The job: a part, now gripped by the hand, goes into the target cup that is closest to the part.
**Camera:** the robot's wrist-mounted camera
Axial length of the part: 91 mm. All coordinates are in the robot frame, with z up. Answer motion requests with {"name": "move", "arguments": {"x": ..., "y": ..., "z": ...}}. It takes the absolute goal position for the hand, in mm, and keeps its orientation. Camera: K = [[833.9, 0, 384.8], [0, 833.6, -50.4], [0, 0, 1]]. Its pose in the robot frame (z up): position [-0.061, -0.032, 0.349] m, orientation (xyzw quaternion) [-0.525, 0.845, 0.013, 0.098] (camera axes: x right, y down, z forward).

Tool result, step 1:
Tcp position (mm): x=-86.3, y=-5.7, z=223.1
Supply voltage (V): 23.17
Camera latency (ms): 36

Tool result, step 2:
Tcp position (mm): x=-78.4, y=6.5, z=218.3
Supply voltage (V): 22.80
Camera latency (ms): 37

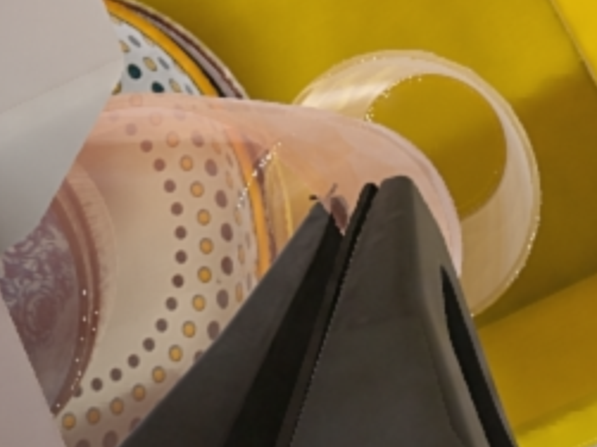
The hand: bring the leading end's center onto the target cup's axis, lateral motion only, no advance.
{"name": "move", "arguments": {"x": -77.2, "y": -2.3, "z": 218.3}}
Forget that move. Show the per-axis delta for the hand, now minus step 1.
x=7.9, y=12.2, z=-4.8
